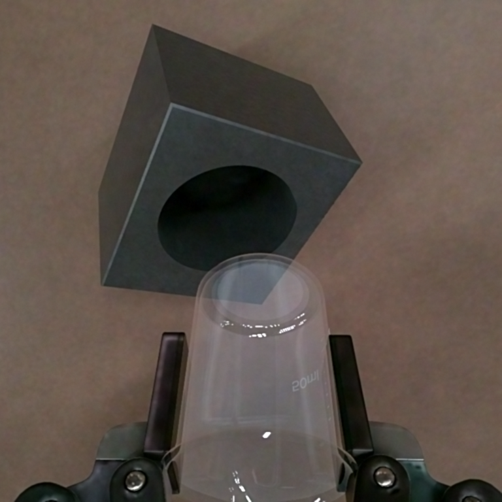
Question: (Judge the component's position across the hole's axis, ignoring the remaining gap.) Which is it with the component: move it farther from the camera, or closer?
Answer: Move it closer to the camera, 18.7 mm.
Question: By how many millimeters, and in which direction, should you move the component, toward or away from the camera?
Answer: 18.7 mm toward the camera
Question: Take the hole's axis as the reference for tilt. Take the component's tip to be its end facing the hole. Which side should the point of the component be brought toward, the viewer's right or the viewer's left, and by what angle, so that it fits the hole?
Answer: The viewer's left, 14°
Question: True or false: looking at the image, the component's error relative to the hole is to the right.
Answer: True
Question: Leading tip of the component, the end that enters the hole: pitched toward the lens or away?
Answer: Away
